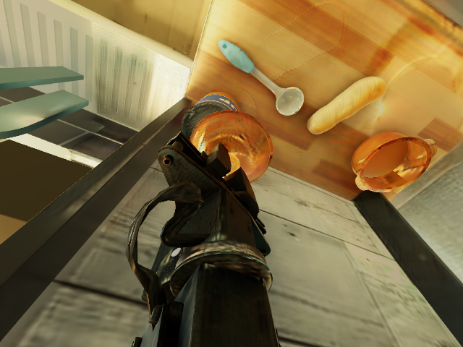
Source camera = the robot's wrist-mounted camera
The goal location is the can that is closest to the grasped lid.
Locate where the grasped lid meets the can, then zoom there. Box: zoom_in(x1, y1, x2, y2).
zoom_in(150, 70, 300, 220)
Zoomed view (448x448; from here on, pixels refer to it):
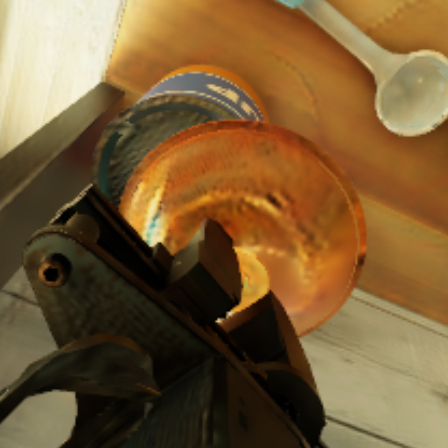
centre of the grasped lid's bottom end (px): (240, 247)
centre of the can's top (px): (180, 190)
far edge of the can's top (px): (162, 268)
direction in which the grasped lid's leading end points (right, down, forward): [0.08, -0.54, 0.84]
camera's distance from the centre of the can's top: 20.9 cm
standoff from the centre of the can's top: 0.026 m
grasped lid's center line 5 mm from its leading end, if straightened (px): (239, 253)
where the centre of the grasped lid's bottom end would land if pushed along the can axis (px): (244, 218)
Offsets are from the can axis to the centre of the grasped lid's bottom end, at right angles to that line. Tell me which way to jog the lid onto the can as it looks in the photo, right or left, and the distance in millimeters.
Left, 26 millimeters
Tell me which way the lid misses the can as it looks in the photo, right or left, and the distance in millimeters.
Right, 26 millimeters
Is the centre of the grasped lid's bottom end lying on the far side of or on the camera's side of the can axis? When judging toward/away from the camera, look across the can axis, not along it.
far side
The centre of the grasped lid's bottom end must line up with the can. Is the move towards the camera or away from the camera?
towards
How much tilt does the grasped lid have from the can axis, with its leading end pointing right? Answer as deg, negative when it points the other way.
1
